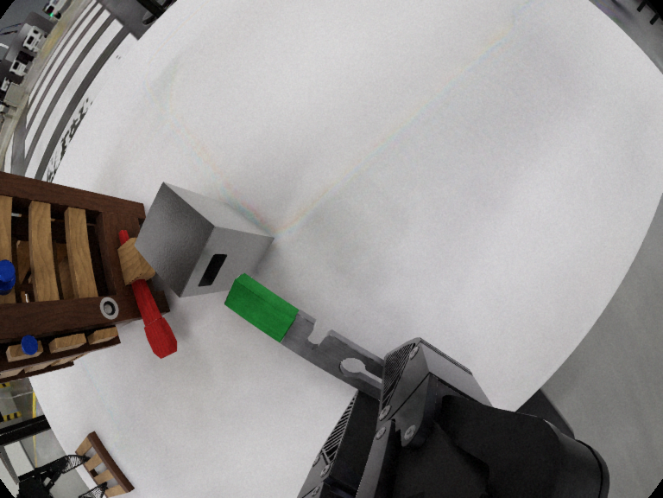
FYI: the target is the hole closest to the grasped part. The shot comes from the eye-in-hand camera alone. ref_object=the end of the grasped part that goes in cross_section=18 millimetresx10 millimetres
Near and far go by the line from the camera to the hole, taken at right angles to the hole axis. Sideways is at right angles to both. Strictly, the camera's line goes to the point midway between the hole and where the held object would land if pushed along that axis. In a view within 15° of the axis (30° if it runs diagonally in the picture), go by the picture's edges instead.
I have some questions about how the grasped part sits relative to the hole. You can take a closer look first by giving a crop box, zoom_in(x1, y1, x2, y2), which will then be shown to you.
zoom_in(150, 210, 350, 410)
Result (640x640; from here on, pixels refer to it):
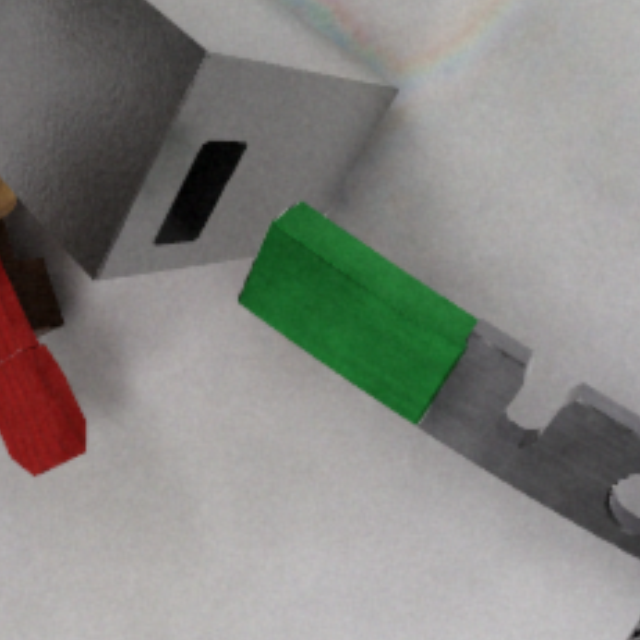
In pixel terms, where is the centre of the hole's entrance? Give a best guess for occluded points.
[200, 193]
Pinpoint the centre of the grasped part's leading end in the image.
[267, 250]
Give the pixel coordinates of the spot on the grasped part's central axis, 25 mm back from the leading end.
[396, 340]
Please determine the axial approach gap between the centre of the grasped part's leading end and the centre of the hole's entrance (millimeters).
16
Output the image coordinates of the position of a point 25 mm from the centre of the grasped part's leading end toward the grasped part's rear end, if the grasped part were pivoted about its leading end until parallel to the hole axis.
[385, 348]
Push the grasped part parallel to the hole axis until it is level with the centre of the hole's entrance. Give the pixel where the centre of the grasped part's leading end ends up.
[200, 191]
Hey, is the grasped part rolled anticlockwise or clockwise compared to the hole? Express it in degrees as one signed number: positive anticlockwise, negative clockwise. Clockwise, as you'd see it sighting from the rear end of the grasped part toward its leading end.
15.1
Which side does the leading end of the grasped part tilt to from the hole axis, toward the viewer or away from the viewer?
Toward
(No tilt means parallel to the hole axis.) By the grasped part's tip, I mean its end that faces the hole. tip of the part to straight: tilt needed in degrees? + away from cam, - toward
+9.0°
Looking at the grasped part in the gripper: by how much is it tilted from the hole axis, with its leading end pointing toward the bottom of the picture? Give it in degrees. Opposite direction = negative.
4.8
